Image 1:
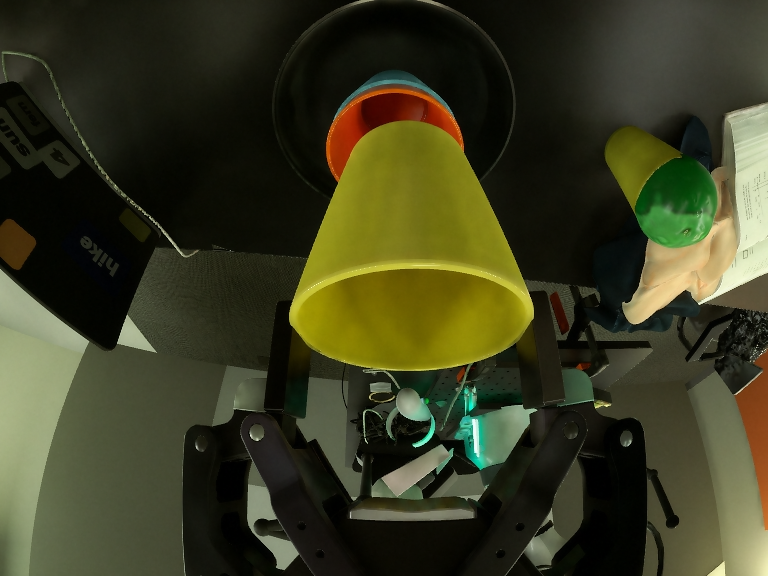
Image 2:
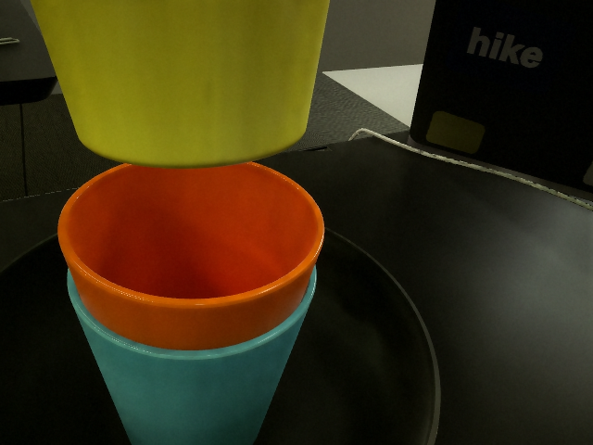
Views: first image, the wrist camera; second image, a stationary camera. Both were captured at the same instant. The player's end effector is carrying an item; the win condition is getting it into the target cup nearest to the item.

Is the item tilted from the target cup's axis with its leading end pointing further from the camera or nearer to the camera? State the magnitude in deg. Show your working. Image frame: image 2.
If it were straight, the item would be seen about 64° from end-on
It's seen about 72° from end-on
Its back end leans 72 - 64 = 8° further from the camera, so its leading end points nearer to the camera
=> 8 degrees nearer

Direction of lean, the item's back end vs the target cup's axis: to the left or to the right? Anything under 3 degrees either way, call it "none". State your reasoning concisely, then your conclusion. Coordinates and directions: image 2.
Leading end at [196, 130]
20 mm back along its center line: [190, 46]
If it were straight, that would be at [197, 49]
The difference has a component of 6.6 px to the left
At about 4.45 px/mm, that's 6.6 / 4.45 = 1.5 mm
Its back end leans asin(1.5 / 20) = 4° that way, so its leading end points to the right
=> Left

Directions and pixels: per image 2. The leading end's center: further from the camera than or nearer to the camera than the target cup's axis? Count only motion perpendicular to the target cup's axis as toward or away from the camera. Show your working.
Image 2: leading end at [196, 130], target cup at [198, 213]
Image 1: leading end at [407, 168], target cup at [395, 153]
Let g be the gap along the axis, d the offset away from image 2's camera, and s the offset to the right in image 2
s ≈ -0.7 mm
In image 2 it looks 20.9 mm out along the axis: 0.82 g + 0.57 d = 20.9
In image 1 it looks 5.7 mm across the axis (right is positive): -0.51 d - 0.86 s = 5.7
Solving: g = 32.4 mm, d = -10.0 mm
=> Nearer
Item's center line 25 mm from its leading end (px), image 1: [408, 205]
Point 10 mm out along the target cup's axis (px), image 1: [395, 162]
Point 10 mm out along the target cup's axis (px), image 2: [198, 185]
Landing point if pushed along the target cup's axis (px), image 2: [195, 233]
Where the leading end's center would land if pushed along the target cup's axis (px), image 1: [405, 140]

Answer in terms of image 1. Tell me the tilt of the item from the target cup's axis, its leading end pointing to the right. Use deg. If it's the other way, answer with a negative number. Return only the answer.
1
